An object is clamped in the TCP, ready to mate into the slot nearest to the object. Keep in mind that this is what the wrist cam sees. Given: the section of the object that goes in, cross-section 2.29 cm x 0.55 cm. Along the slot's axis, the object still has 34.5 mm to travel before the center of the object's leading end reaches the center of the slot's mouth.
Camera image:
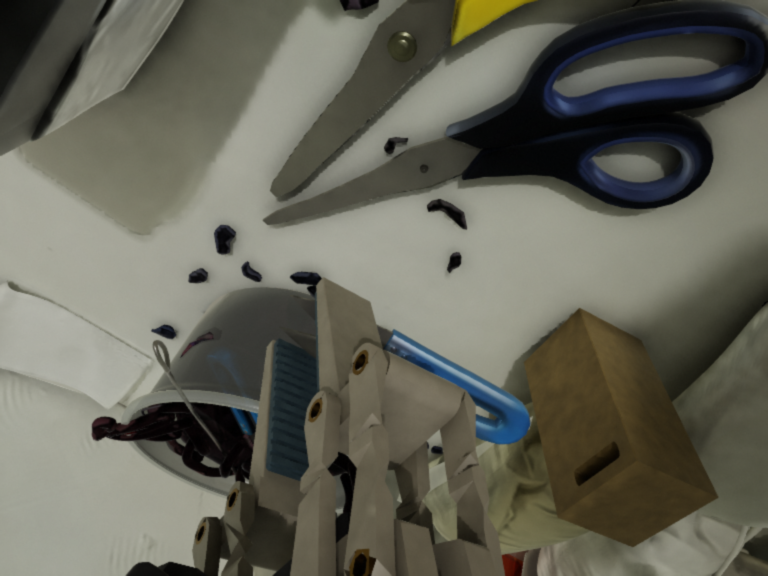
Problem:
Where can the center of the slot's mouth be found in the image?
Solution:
(596, 464)
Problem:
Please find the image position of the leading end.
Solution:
(524, 432)
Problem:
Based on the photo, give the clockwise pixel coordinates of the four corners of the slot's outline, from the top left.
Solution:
(573, 471), (615, 439), (621, 456), (577, 487)
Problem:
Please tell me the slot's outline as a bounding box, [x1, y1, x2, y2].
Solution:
[573, 439, 621, 487]
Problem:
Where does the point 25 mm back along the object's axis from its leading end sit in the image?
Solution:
(473, 405)
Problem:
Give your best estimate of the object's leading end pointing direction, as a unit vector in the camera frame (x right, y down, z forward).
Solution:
[0.85, 0.47, 0.21]
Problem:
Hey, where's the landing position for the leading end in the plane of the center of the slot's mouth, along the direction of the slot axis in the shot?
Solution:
(591, 461)
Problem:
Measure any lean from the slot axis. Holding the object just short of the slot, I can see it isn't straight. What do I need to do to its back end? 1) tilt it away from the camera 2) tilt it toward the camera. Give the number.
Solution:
2
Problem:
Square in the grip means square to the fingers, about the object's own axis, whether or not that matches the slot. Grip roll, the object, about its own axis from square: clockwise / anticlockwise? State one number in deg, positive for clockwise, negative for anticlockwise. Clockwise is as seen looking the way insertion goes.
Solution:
-4
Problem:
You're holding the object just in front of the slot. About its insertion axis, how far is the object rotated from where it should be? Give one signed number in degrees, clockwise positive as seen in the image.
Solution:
-11°
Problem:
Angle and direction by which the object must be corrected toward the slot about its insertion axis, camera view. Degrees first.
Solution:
11° clockwise
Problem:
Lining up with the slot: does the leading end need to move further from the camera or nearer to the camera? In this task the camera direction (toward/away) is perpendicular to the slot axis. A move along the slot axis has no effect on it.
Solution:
nearer
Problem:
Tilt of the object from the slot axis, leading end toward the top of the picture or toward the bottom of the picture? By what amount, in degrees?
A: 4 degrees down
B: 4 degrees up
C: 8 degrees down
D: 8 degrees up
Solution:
A
